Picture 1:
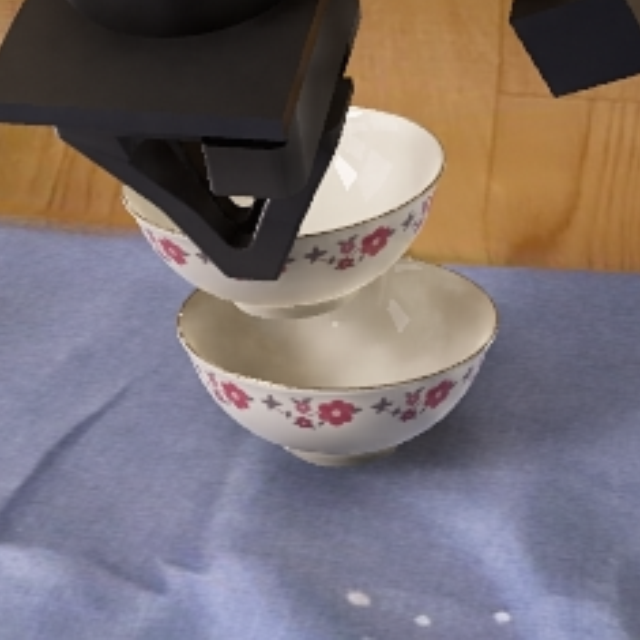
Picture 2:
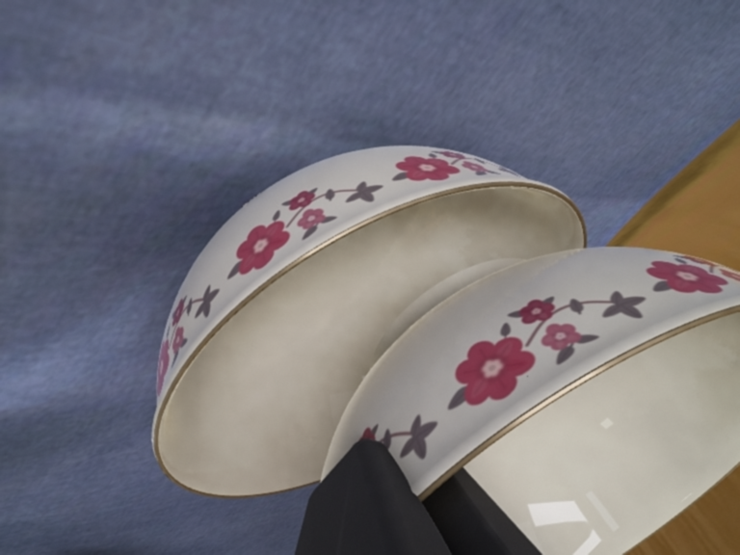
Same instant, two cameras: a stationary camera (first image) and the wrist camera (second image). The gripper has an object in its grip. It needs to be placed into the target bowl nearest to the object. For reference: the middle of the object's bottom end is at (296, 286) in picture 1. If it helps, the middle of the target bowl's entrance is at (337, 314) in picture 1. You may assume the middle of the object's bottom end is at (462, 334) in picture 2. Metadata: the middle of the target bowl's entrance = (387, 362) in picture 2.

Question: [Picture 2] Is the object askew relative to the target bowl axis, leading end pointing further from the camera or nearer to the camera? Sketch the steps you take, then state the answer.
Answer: If it were straight, the object would be seen about 67° from end-on
It's seen about 61° from end-on
Its back end leans 67 - 61 = 6° nearer to the camera, so its leading end points further from the camera
Answer: Further

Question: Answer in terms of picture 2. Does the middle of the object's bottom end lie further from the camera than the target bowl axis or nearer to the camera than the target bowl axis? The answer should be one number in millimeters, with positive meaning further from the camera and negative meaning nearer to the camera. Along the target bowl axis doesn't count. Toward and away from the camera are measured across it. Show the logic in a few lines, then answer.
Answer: Picture 2: leading end at (462, 334), target bowl at (387, 362)
Picture 1: leading end at (296, 286), target bowl at (337, 314)
Let g be the gap along the axis, d the offset away from picture 2's camera, and s the offset to the right in picture 2
s ≈ 14.6 mm
In picture 2 it looks 2.8 mm out along the axis: 0.91 g + 0.41 d - 0.02 s = 2.8
In picture 1 it looks -11.7 mm across the axis (right is positive): 0.74 d - 0.67 s = -11.7
Solving: g = 4.6 mm, d = -2.6 mm
Answer: -2.6
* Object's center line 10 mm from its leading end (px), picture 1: (293, 255)
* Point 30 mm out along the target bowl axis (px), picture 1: (336, 216)
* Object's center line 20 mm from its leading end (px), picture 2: (521, 419)
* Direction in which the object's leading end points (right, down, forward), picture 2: [-0.44, -0.67, 0.60]
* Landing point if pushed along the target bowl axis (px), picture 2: (449, 316)
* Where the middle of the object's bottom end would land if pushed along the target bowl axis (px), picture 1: (297, 301)
